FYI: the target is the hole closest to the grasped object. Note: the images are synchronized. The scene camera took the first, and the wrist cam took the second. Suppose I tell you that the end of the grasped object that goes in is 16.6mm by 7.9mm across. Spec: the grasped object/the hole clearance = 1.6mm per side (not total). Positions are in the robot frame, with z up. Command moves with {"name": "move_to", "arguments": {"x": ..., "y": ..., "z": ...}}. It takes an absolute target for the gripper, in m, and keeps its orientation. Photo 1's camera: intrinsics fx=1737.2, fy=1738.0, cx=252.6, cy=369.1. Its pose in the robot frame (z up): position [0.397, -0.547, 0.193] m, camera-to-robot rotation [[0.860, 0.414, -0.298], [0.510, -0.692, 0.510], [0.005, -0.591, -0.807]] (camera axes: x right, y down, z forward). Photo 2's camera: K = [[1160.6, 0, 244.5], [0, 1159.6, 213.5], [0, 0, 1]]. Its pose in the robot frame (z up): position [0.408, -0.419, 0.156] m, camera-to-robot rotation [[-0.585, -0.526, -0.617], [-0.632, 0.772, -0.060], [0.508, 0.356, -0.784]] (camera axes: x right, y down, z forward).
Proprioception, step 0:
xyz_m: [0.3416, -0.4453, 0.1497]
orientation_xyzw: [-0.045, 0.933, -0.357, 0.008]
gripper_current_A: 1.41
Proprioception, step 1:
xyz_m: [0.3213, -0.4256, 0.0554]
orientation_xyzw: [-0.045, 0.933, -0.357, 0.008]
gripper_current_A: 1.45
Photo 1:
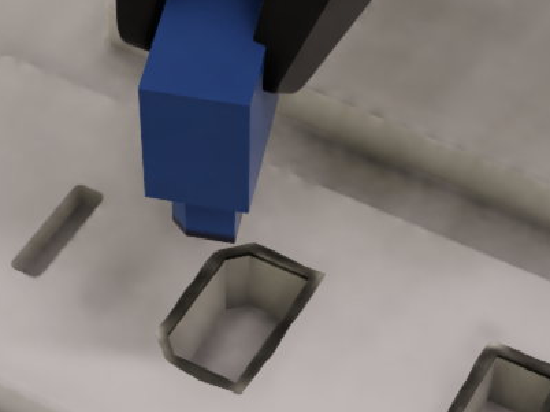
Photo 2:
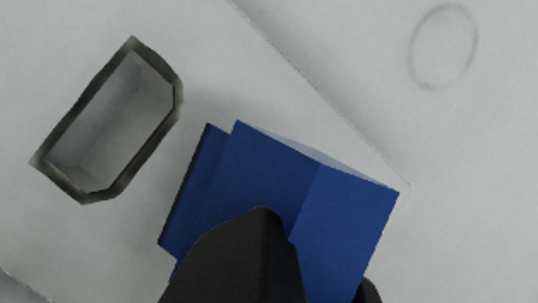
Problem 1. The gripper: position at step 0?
[0.3416, -0.4453, 0.1497]
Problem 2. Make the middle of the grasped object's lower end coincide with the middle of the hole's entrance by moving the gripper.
{"name": "move_to", "arguments": {"x": 0.3237, "y": -0.4254, "z": 0.0322}}
